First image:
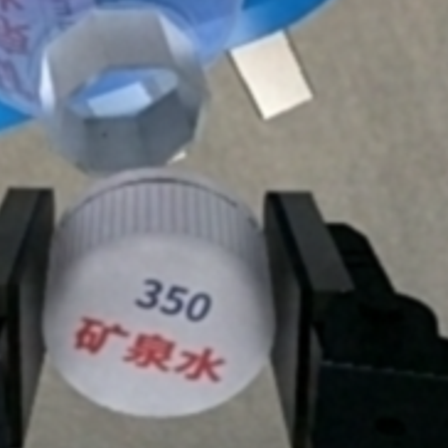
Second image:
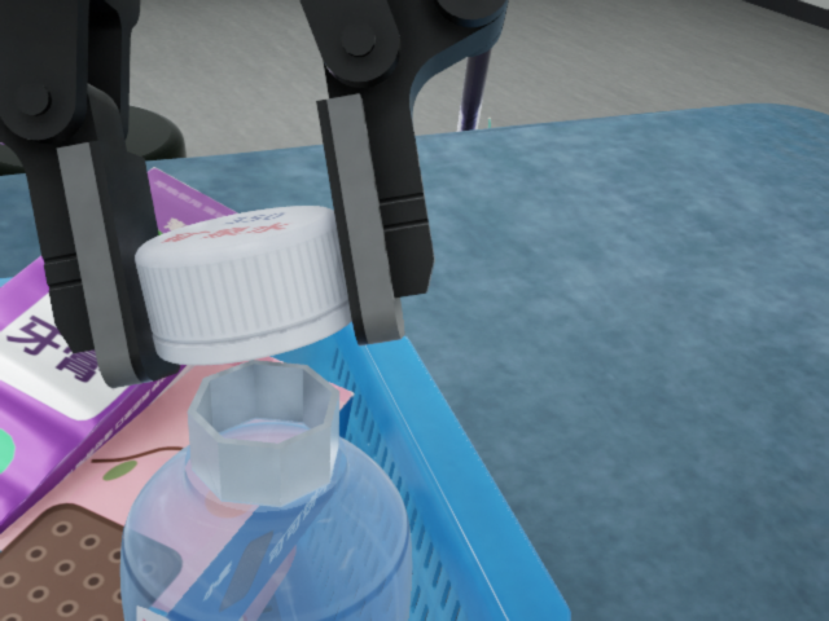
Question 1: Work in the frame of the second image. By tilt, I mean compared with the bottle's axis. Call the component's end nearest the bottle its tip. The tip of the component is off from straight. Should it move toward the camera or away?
away

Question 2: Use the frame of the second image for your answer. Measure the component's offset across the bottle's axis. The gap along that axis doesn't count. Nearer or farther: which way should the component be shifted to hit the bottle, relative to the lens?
Farther

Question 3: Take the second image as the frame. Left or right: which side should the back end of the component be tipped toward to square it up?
Right

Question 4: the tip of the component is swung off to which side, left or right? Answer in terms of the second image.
right

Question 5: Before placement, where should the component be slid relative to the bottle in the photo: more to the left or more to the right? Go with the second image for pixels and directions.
It should be slid more to the right.

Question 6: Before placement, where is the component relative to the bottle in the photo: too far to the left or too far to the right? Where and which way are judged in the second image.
It's too far to the left.

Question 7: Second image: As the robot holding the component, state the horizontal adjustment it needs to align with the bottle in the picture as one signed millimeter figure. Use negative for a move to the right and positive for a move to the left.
-0.9 mm
